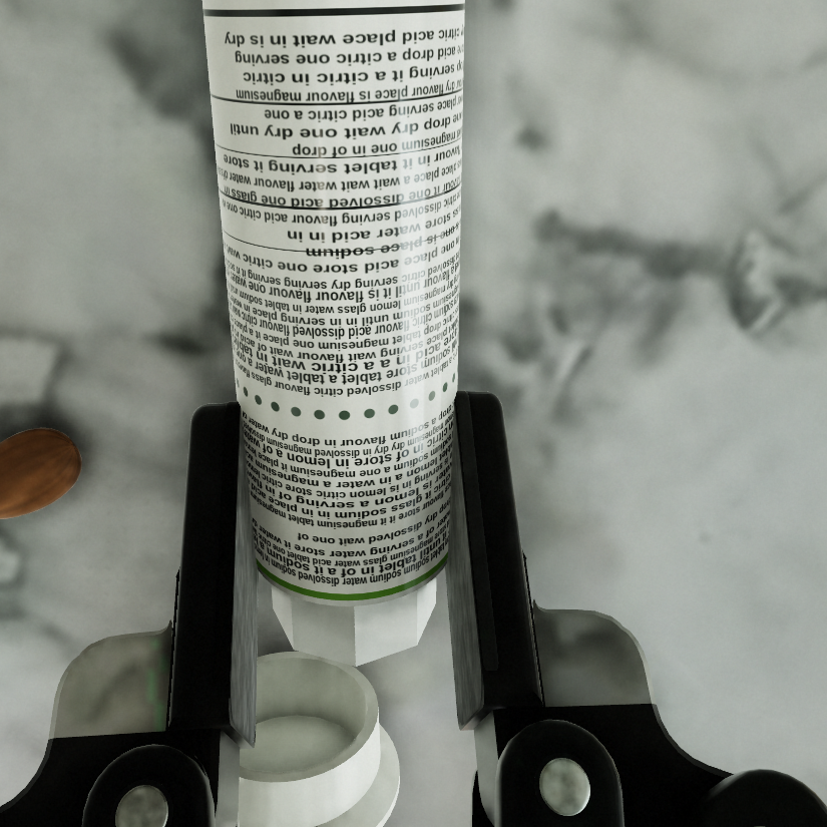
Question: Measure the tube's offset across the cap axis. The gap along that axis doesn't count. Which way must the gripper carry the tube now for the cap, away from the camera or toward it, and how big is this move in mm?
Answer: Away from the camera, 3.8 mm.
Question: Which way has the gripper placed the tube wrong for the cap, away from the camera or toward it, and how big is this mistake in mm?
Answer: Toward the camera, 3.8 mm.
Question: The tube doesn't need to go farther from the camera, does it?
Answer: Yes, it does.
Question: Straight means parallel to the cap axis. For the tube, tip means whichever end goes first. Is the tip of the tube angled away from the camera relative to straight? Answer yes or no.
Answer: yes
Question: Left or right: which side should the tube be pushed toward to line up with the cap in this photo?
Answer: left
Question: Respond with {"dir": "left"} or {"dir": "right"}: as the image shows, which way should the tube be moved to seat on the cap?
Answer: {"dir": "left"}
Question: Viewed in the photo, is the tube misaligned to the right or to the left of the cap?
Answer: Right
